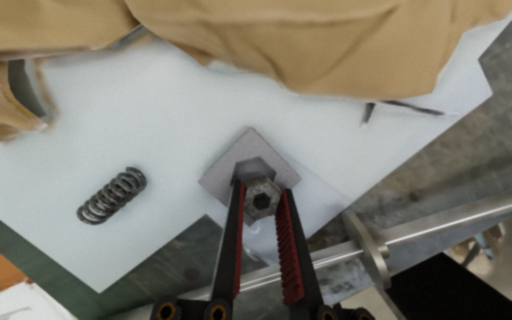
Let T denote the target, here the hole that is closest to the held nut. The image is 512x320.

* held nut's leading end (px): [258, 193]
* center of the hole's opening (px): [253, 178]
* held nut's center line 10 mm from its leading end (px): [260, 198]
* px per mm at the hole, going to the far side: 1.1
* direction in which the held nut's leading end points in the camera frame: [-0.14, -0.20, 0.97]
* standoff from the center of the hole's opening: 3.1 mm
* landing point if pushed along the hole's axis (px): [258, 192]
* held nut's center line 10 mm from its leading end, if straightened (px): [259, 199]
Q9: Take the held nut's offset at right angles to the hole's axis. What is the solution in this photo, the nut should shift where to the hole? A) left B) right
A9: A
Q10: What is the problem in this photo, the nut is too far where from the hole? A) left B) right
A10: B
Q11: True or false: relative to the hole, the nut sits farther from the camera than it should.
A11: True
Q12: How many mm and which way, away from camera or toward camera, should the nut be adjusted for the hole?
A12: 12.4 mm toward the camera.
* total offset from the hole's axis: 12.8 mm
